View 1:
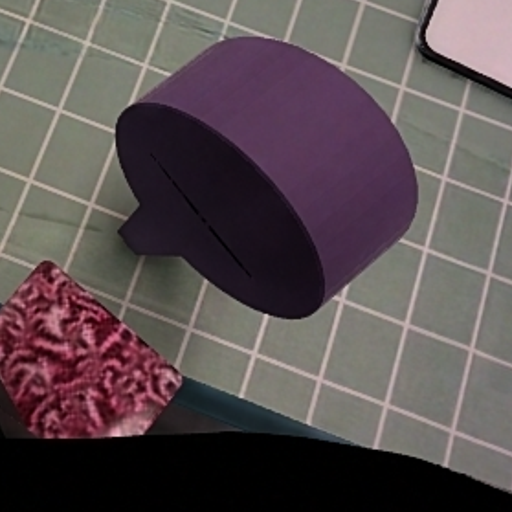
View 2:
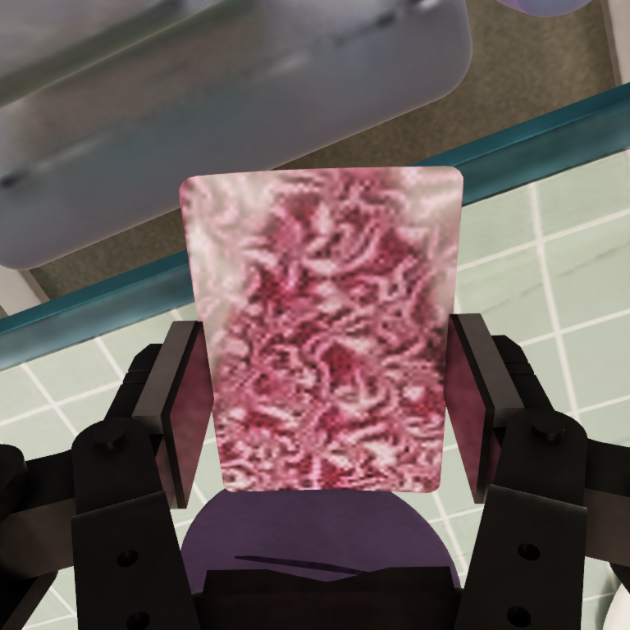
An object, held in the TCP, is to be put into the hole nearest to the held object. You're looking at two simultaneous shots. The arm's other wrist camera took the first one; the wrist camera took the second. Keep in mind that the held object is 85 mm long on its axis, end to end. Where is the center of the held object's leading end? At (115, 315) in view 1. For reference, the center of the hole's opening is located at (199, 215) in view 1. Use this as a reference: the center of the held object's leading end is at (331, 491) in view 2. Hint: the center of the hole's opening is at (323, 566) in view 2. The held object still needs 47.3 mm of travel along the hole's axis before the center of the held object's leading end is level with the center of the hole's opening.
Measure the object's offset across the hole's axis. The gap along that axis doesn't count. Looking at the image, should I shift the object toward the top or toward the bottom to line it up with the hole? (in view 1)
Shift it toward the top of the image.

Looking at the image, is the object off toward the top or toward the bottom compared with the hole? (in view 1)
It's off toward the bottom of the image.

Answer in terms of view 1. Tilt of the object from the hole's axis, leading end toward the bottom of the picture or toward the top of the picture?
Up

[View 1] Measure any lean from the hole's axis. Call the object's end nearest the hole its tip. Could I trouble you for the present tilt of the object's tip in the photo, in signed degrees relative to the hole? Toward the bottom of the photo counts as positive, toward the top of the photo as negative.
-11.3°

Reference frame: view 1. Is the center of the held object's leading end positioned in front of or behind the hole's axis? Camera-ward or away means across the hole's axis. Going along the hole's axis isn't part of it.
In front
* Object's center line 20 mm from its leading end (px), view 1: (73, 367)
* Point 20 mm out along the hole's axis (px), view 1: (156, 250)
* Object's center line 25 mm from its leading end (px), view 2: (328, 415)
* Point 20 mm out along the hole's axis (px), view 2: (334, 523)
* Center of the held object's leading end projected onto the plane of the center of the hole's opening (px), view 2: (303, 605)
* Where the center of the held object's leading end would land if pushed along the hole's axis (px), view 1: (230, 222)

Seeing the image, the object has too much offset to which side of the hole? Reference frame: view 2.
The left
